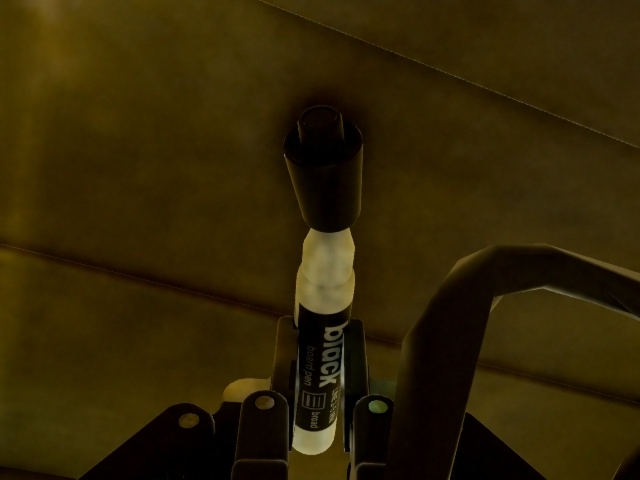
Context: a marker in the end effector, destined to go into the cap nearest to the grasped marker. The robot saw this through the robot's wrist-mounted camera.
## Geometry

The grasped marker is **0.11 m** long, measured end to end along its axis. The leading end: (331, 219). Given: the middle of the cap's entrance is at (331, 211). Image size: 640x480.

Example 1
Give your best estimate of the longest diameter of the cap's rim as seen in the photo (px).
56 px

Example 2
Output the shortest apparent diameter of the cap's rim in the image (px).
39 px

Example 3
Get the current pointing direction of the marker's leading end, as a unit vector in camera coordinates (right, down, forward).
[0.06, -0.74, -0.67]

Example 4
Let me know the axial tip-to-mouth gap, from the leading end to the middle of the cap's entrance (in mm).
2.3 mm

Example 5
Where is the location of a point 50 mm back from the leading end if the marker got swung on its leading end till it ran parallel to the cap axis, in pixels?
(345, 326)

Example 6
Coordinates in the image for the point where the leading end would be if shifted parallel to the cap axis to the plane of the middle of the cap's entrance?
(330, 213)

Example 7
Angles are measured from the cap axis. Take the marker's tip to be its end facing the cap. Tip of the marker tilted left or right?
Right

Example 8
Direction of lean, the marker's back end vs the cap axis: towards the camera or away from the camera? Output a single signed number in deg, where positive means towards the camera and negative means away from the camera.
4

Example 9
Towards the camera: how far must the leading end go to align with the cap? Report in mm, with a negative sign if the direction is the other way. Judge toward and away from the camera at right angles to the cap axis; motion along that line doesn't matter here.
-0.4
